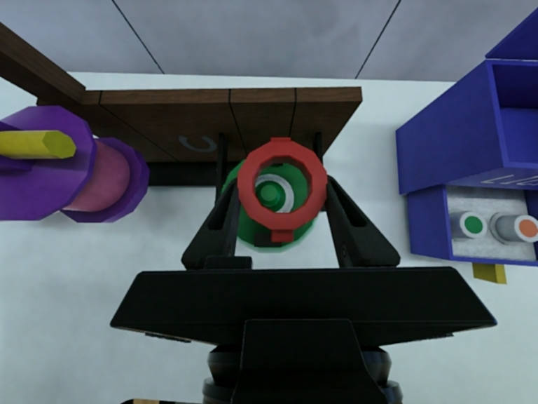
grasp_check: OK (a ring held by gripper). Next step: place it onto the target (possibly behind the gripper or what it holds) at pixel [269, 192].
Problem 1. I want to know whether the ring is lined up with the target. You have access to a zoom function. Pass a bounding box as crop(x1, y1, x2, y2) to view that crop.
crop(200, 110, 350, 260)
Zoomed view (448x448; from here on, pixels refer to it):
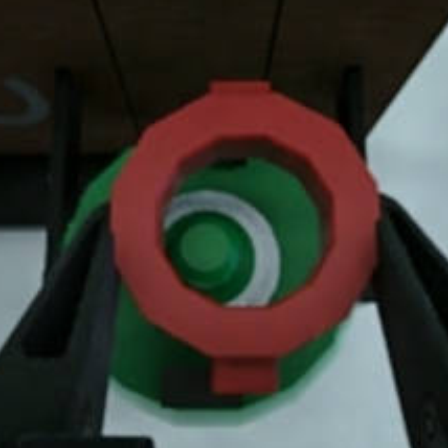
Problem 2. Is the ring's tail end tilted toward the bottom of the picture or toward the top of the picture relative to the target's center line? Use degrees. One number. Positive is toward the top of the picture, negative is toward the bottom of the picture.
-1
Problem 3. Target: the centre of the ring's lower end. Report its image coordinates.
(241, 233)
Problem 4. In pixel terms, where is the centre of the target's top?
(205, 247)
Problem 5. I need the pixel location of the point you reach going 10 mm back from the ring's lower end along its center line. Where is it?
(243, 223)
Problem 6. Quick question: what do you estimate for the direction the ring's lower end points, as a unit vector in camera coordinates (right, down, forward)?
[0.02, 0.14, 0.99]
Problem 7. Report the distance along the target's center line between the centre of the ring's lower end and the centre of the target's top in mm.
Can't tell exactly when looking along the axis: about 4 to 19 mm. A side view would settle it.
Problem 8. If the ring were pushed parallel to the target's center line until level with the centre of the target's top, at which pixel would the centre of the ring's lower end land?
(238, 244)
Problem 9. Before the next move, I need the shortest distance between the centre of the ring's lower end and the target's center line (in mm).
9.5
